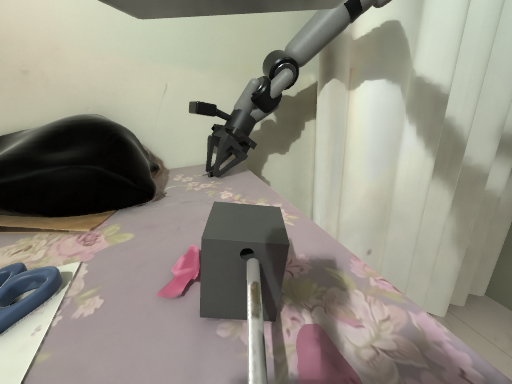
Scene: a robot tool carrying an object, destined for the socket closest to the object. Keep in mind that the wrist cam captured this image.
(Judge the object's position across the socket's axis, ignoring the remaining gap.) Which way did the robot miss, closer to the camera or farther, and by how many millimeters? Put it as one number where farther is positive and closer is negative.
+2.9 mm
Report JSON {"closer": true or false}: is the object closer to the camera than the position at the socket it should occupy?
{"closer": false}
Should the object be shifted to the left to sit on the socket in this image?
Yes
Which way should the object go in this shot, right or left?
It should go left.
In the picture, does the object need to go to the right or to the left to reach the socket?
It needs to go to the left.
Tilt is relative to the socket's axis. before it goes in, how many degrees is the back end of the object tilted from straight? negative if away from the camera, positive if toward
-4°
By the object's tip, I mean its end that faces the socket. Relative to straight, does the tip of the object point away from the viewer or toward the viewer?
toward
